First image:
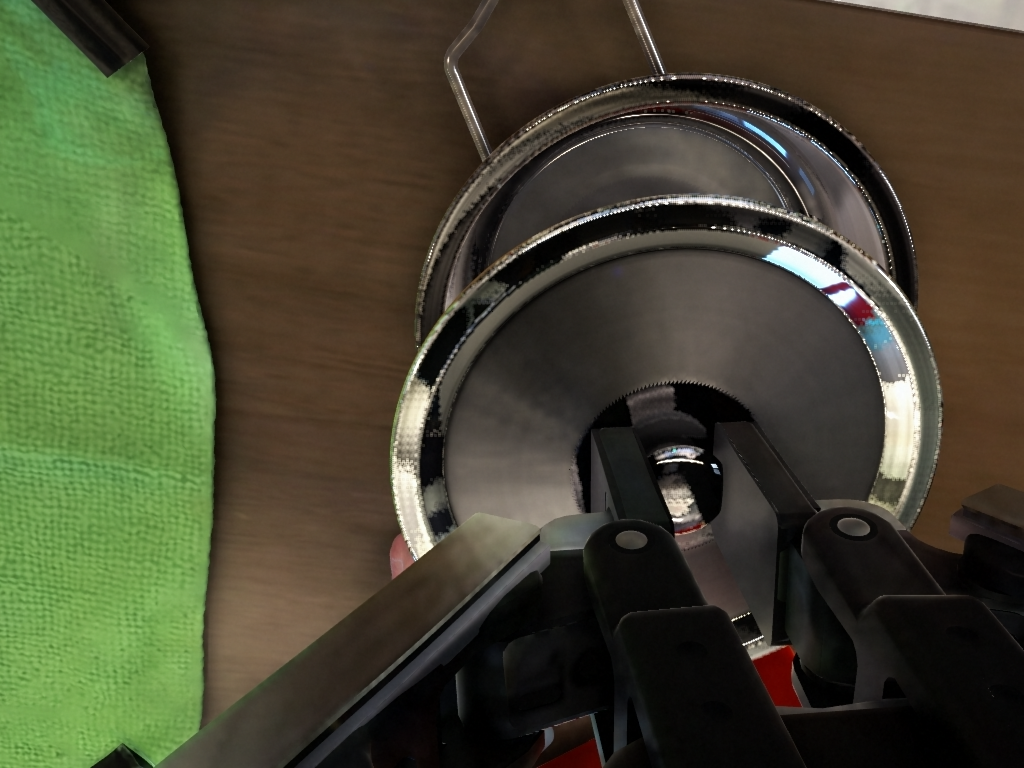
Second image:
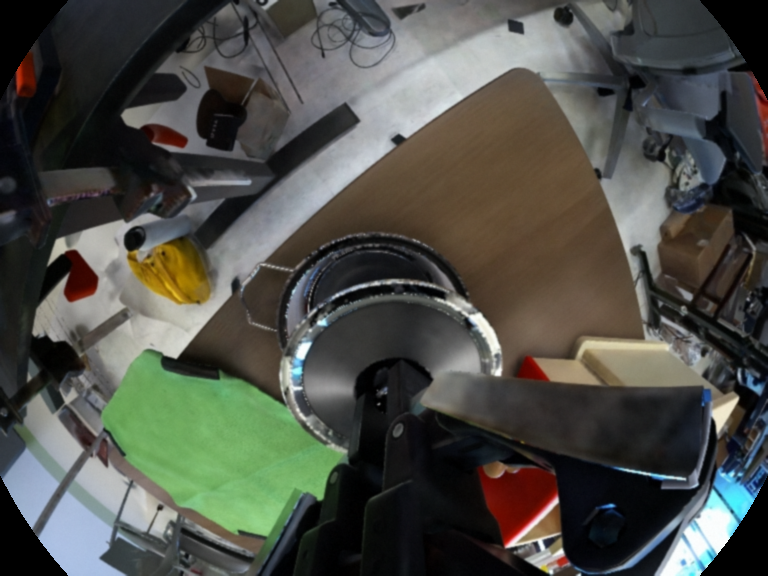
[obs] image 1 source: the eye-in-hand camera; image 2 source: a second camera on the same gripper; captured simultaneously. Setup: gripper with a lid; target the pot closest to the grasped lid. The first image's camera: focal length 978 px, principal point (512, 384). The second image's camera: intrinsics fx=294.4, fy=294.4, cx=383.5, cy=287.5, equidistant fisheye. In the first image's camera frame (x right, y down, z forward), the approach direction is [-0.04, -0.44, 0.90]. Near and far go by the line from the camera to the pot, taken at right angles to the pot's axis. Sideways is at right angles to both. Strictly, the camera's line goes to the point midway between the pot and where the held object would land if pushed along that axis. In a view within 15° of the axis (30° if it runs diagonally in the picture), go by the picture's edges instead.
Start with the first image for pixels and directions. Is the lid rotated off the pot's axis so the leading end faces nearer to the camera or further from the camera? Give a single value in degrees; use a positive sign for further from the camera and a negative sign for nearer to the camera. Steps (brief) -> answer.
If it were straight, the lid would be seen about 33° from end-on
It's seen about 32° from end-on
Its tail end leans 33 - 32 = 1° nearer to the camera, so its leading end points further from the camera
=> 1

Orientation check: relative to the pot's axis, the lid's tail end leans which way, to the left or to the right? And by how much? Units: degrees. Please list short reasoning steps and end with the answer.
Leading end at (665, 459)
10 mm back along its center line: (676, 488)
If it were straight, that would be at (675, 489)
The difference has a component of 1.1 px to the right
At about 5.86 px/mm, that's 1.1 / 5.86 = 0.2 mm
Its tail end leans asin(0.2 / 10) = 1° that way, so its leading end points to the left
=> Right, 1°

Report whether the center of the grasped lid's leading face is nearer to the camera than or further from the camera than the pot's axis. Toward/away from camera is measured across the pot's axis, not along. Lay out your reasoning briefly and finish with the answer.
The first image: leading end at (665, 459), pot at (668, 335)
The second image: leading end at (393, 385), pot at (375, 334)
Let g be the gap along the axis, d the offset away from the first image's camera, and s the offset to the right in the first image
s ≈ -9.4 mm
In the first image it looks 20.1 mm out along the axis: 0.44 g + 0.9 d + 0.05 s = 20.1
In the second image it looks 6.6 mm across the axis (right is positive): 0.94 d + 0.35 s = 6.6
Solving: g = 25.2 mm, d = 10.5 mm
=> Further
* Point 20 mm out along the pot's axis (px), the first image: (689, 379)
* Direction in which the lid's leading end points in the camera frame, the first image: [-0.06, -0.43, 0.90]
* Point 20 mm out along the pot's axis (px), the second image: (376, 357)
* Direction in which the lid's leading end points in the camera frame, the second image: [-0.05, -0.32, 0.94]
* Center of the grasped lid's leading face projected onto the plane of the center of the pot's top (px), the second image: (389, 355)
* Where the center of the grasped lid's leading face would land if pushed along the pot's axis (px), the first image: (642, 396)

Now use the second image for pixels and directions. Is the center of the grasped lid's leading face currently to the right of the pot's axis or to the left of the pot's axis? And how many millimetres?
Right, 6.1 mm

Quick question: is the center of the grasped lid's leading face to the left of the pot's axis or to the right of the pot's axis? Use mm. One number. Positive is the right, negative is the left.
6.1
